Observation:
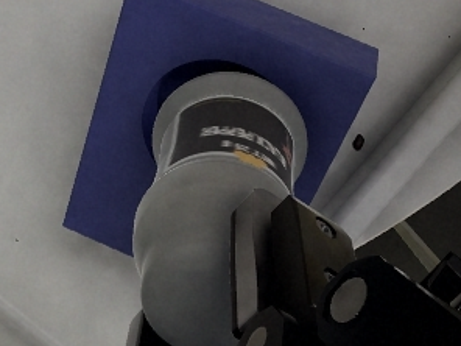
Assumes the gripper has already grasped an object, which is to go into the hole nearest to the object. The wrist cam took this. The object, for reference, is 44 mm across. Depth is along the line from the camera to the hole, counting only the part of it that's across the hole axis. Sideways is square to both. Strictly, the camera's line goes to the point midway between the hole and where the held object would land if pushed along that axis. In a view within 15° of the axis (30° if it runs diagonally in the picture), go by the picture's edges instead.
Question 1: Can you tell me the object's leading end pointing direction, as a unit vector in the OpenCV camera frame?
[0.10, -0.45, 0.89]

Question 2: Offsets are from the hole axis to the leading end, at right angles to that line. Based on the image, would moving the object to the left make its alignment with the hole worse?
No

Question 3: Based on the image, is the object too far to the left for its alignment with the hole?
No

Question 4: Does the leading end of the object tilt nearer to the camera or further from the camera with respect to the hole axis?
Further

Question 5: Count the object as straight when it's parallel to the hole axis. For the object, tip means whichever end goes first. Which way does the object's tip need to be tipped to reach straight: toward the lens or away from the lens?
Toward the lens, by 5°.

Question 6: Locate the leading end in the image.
(229, 141)

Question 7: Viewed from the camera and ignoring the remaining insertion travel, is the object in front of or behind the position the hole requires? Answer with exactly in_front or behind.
in_front

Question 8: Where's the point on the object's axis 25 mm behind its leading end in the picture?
(223, 187)

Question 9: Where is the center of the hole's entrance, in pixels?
(218, 134)

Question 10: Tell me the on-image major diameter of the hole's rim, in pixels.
162

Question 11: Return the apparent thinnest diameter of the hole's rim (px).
138

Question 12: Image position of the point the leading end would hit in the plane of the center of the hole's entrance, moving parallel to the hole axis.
(236, 125)

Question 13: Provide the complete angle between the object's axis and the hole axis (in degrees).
9
